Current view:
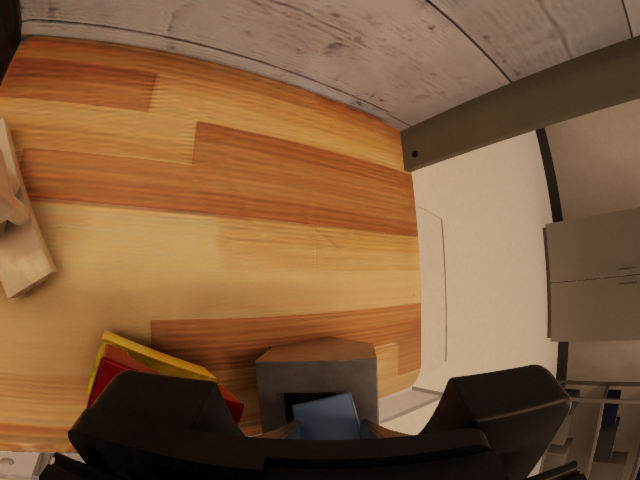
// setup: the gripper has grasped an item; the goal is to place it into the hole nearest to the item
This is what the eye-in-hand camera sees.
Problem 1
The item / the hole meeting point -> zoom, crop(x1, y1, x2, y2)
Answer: crop(240, 270, 450, 480)
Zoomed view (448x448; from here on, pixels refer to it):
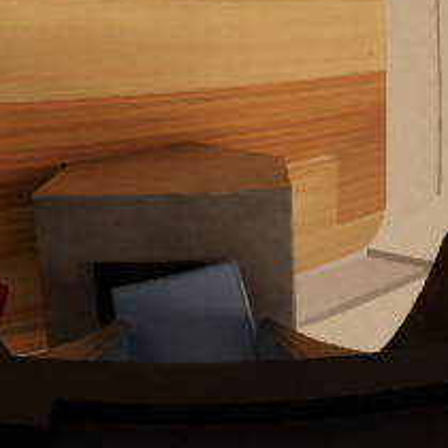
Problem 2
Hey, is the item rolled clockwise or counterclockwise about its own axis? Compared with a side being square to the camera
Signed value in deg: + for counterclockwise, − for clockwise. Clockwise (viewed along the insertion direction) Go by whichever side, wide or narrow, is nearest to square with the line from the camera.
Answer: 19
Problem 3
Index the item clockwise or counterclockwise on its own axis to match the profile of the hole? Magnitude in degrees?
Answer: clockwise, 12°
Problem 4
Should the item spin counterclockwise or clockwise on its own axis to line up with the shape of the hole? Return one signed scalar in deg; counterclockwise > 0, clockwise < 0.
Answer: -12
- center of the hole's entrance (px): [143, 317]
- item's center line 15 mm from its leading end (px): [187, 354]
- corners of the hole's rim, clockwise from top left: [75, 261], [203, 260], [210, 368], [86, 367]
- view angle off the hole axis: 26°
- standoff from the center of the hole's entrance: 3.0 mm
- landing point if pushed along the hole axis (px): [190, 320]
